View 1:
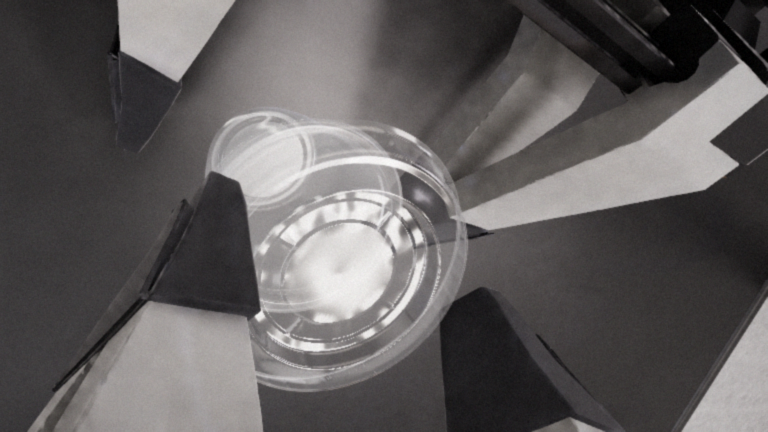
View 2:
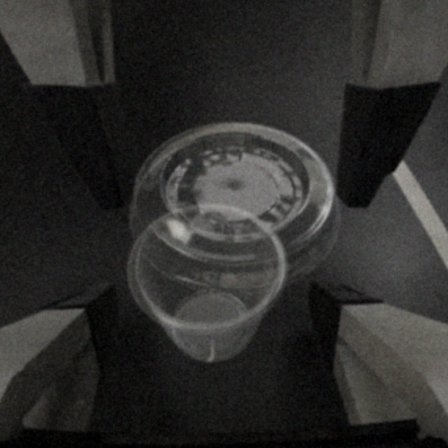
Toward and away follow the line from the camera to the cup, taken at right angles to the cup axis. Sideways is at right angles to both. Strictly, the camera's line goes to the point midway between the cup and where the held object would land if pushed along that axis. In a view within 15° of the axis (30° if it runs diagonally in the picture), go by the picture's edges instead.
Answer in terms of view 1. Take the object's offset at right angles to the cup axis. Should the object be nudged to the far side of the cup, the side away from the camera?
Yes
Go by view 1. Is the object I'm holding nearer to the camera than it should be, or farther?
It's nearer than it should be.
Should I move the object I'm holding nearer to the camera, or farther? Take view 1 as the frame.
I should move it farther.
